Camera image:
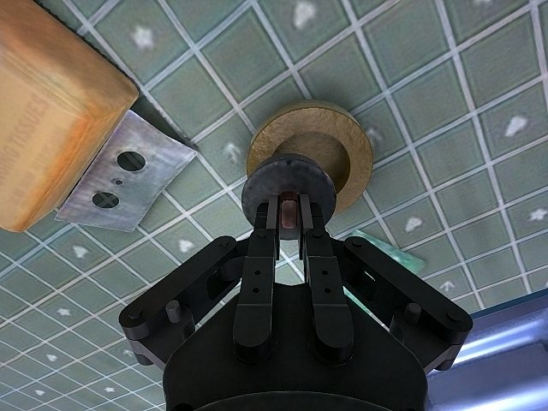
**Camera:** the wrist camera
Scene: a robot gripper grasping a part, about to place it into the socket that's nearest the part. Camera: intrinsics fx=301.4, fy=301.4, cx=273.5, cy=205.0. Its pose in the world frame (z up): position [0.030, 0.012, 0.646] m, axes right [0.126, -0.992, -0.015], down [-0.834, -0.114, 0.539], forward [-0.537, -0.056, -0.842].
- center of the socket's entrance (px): (309, 170)
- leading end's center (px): (288, 190)
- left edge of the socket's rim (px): (269, 176)
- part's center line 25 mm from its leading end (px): (288, 210)
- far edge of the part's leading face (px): (292, 222)
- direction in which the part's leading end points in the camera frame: [0.02, -0.54, 0.84]
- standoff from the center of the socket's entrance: 27.3 mm
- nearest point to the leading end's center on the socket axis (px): (312, 188)
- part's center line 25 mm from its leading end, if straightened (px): (289, 210)
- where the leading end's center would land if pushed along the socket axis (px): (287, 172)
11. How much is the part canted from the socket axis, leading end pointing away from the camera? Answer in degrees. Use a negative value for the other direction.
+0.3
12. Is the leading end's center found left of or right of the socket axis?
left
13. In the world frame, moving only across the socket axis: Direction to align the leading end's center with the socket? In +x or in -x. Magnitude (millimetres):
+x, 3.5 mm
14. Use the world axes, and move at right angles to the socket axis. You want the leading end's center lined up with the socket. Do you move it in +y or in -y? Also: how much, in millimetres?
-y, 16.4 mm
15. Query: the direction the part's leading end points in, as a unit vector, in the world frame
[0.00, -0.01, -1.00]
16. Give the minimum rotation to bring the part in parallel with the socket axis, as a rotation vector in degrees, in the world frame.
[0, 0, 0]
